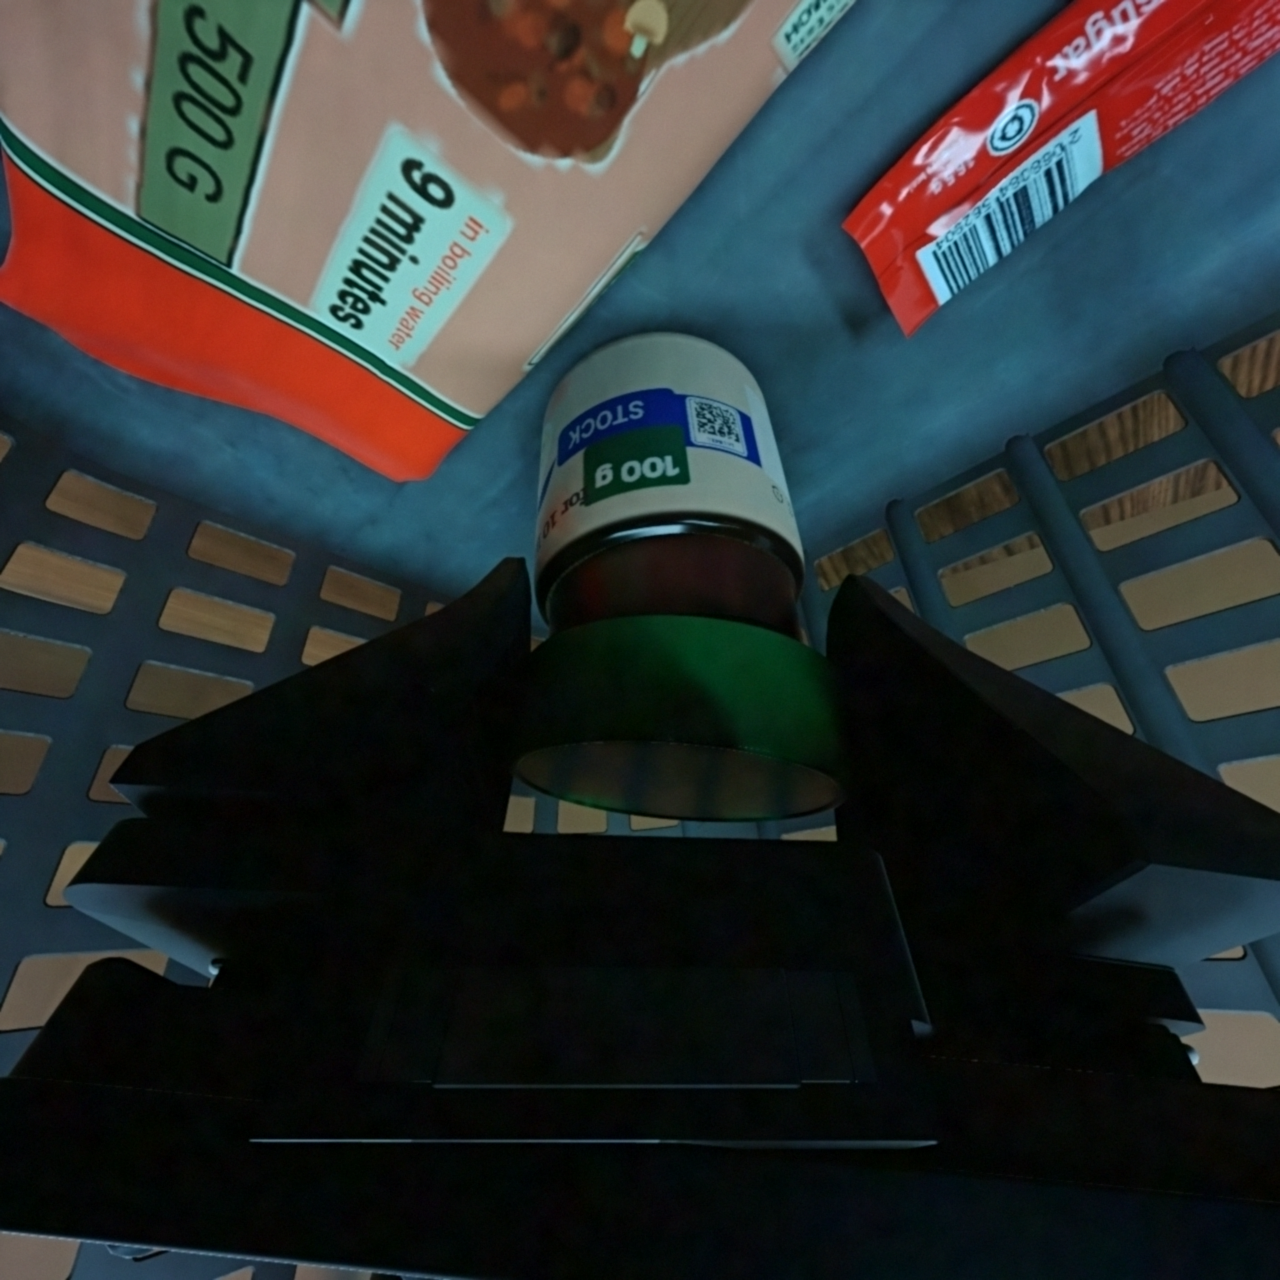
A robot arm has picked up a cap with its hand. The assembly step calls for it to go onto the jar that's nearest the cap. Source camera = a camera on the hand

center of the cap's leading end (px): (679, 693)
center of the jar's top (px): (676, 678)
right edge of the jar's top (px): (806, 666)
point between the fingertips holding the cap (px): (685, 596)
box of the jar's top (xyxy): [547, 613, 806, 720]
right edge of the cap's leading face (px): (840, 700)
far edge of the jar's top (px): (680, 719)
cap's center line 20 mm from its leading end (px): (674, 787)
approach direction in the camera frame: [-0.05, -0.89, 0.46]
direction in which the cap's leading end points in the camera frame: [0.09, -0.88, 0.46]
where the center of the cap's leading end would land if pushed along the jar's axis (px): (677, 663)
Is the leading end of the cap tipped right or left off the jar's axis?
right
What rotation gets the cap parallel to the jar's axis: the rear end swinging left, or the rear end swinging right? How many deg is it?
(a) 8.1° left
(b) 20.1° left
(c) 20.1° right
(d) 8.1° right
d
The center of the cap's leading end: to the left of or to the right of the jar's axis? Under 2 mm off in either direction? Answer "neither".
neither
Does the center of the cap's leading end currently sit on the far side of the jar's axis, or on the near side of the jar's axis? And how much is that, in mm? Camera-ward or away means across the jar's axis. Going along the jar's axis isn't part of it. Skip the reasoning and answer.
near side, 8 mm
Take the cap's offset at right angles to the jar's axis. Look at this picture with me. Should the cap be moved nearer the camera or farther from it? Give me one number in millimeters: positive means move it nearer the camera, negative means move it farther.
-8 mm
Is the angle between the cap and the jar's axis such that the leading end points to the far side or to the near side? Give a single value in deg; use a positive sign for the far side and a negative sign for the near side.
1.0
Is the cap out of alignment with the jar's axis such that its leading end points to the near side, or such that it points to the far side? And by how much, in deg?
far side, 1.0°
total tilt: 8.1°
